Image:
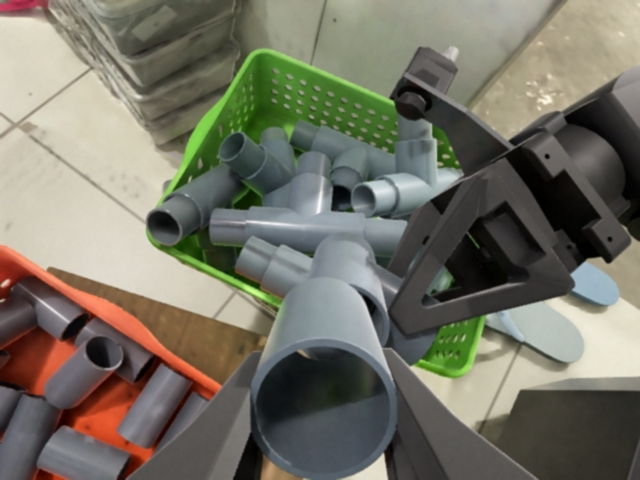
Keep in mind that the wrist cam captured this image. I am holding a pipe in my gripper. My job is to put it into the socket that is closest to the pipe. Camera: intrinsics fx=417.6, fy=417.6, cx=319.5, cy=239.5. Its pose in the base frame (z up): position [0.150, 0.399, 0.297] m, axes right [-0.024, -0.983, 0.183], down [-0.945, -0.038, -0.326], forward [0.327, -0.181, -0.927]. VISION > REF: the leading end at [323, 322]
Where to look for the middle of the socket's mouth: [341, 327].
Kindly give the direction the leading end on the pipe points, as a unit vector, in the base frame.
[0.44, -0.18, -0.88]

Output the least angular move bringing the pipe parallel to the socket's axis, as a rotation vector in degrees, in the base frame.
[-3, -6, 0]

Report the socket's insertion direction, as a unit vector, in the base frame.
[0.53, -0.23, -0.82]

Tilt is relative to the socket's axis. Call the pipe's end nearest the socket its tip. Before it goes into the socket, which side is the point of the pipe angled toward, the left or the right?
It's angled toward the left.

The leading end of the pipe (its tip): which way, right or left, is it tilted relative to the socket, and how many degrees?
Left, 3°

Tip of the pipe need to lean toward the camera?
Yes

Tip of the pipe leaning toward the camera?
No

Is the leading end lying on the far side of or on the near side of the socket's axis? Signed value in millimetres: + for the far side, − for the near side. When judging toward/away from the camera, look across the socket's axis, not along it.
-12.8

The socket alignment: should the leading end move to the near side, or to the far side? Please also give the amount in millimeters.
Far side, 12.8 mm
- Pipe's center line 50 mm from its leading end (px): [322, 395]
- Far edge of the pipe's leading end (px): [319, 365]
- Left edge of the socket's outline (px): [300, 323]
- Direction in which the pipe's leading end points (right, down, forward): [0.01, -0.12, 0.99]
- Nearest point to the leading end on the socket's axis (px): [340, 358]
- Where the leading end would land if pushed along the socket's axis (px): [327, 295]
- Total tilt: 7 degrees
